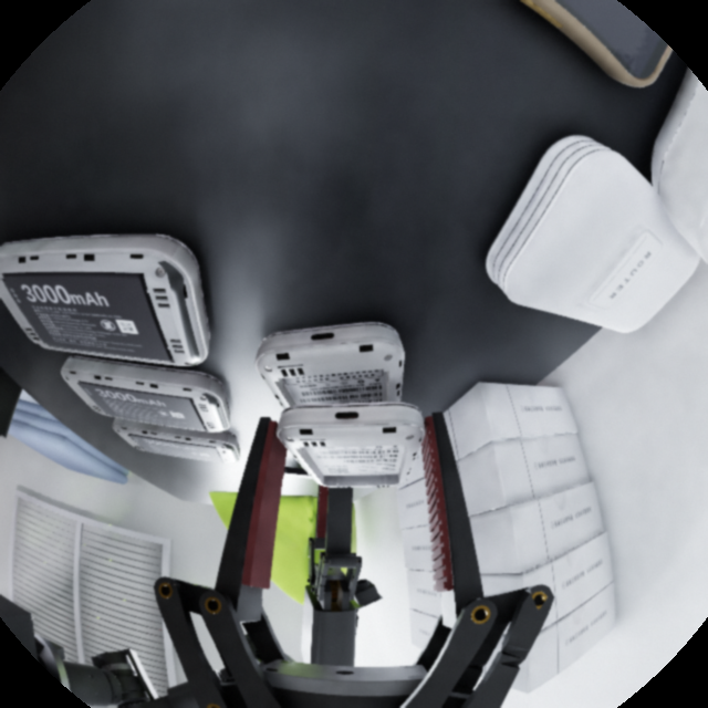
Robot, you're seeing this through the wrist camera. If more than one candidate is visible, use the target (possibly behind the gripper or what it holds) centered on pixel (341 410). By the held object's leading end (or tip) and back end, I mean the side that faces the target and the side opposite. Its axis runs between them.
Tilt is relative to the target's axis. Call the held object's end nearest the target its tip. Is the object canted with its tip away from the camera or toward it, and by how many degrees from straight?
Tip away from the camera, 2°
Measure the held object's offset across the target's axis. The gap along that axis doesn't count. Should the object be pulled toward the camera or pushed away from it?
pulled
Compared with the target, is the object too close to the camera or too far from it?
Too far
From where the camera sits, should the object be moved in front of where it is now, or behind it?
in front
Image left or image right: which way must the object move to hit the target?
Image left
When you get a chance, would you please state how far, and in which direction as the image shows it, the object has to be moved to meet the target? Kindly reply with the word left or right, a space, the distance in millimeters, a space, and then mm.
left 7 mm
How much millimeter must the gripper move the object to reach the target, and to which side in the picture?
7 mm to the left
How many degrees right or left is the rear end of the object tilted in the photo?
3° left.
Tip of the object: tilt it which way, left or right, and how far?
3° to the left
